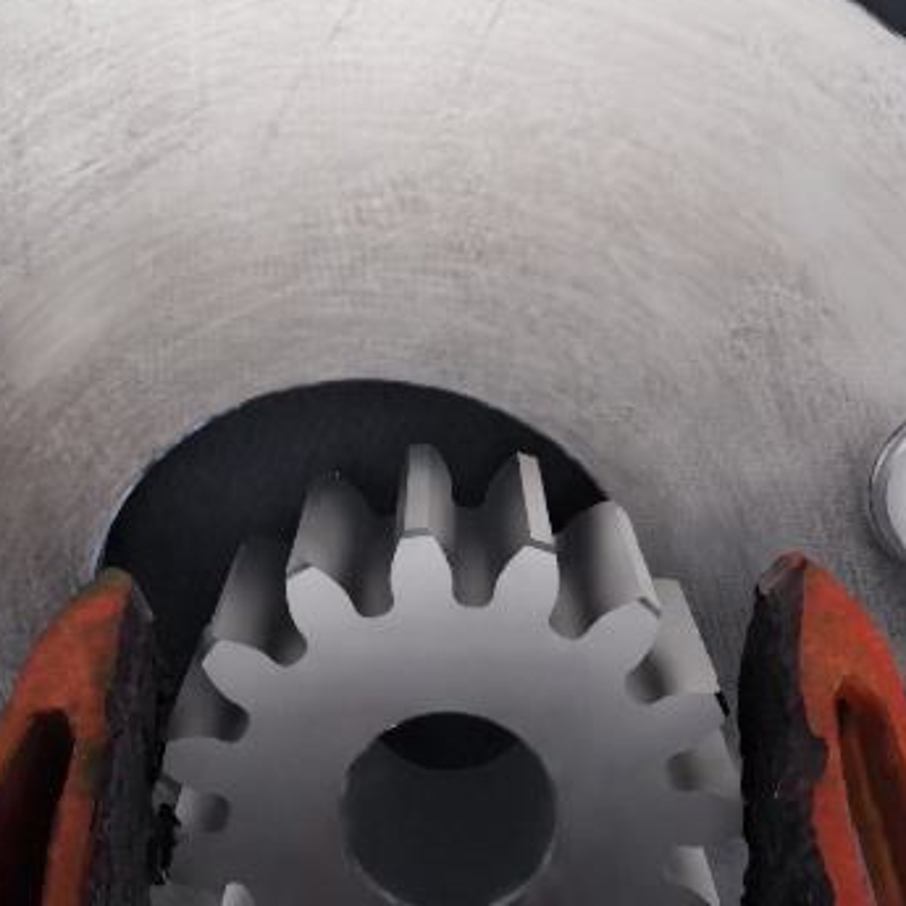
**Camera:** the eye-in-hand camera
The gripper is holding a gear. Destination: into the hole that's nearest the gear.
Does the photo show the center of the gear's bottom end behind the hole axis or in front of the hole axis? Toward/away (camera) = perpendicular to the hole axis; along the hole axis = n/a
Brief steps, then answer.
Leading end at (448, 684), hole at (368, 640)
Gap along the axis ≈ 8.0 mm
Pushed straight in, it lands at (447, 634)
Its miss has a component of 9.4 px toward the viewer
Scale that way ≈ 9.62 px/mm
Offset = 9.4 / 9.62 = 1.0 mm
Answer: In front
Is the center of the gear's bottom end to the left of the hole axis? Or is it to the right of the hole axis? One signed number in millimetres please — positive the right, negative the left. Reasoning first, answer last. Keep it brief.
Leading end at (448, 684), hole at (368, 640)
Gap along the axis ≈ 8.0 mm
Pushed straight in, it lands at (447, 634)
Its miss has a component of 79.5 px to the right
Scale that way ≈ 11.2 px/mm
Offset = 79.5 / 11.2 = 7.1 mm
Answer: 7.1
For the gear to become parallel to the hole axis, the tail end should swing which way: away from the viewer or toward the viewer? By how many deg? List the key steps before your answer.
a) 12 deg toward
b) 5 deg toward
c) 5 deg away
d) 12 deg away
If it were straight, the gear would be seen about 33° from end-on
It's seen about 21° from end-on
Its tail end leans 33 - 21 = 12° toward the viewer, so its leading end points away from the viewer
Answer: d
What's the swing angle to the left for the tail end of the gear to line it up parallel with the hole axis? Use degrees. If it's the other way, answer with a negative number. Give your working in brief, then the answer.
Leading end at (448, 684)
20 mm back along its center line: (448, 784)
If it were straight, that would be at (449, 834)
The difference has a component of 2.8 px to the left
At about 13.42 px/mm, that's 2.8 / 13.42 = 0.2 mm
Its tail end leans asin(0.2 / 20) = 1° that way, so its leading end points to the right
Answer: -1
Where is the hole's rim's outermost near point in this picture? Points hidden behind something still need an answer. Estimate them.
(373, 381)
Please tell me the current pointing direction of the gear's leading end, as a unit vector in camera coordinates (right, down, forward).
[0.06, -0.18, 0.98]
